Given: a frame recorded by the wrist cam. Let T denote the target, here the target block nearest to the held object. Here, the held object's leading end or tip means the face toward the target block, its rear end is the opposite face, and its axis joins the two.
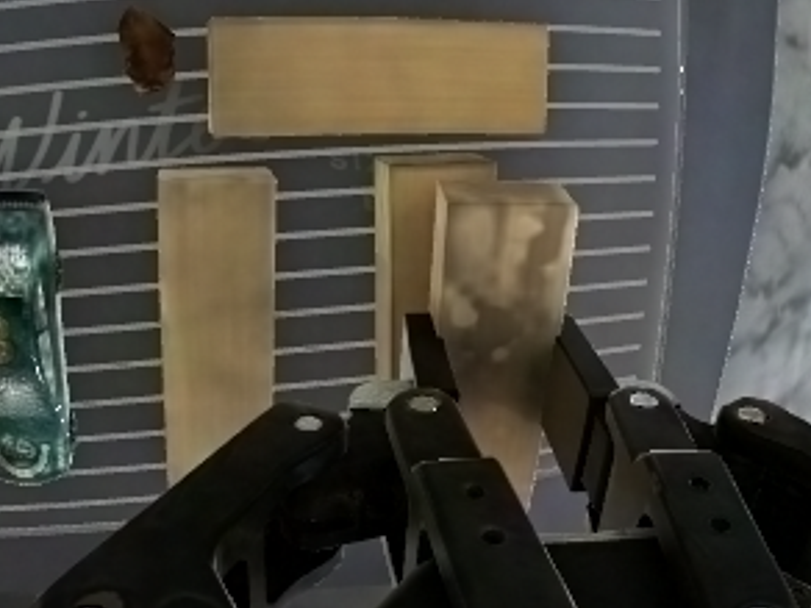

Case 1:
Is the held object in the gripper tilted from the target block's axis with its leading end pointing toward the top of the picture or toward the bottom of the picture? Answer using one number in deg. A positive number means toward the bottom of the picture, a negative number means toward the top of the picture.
-8

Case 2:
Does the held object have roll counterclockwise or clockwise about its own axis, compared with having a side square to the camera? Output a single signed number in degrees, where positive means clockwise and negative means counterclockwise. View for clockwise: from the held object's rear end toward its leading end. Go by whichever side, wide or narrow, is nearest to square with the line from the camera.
23

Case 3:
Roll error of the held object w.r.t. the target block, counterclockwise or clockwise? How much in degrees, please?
Clockwise, 1°

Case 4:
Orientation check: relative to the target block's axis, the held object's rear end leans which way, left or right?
Left

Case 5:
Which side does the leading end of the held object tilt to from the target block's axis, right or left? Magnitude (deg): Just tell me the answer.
Right, 10°

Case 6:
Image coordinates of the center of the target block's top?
[442, 323]

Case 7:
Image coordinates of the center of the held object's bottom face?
[482, 345]

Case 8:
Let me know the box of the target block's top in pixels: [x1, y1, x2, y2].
[387, 159, 498, 472]

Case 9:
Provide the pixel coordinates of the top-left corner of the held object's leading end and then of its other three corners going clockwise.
[437, 178], [559, 181], [515, 479], [413, 481]

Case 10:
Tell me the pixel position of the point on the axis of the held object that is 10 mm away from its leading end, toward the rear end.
[490, 368]

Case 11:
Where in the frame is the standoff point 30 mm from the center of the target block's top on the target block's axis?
[489, 373]

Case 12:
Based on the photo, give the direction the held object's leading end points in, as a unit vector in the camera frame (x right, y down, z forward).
[0.02, -0.43, 0.90]

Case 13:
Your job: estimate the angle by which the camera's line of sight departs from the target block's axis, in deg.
27°

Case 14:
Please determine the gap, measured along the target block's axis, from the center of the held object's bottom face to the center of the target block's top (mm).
14.6 mm

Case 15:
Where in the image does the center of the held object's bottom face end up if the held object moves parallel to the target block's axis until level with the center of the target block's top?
[460, 323]

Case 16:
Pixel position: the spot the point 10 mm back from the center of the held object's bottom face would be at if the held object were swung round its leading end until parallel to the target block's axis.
[499, 362]
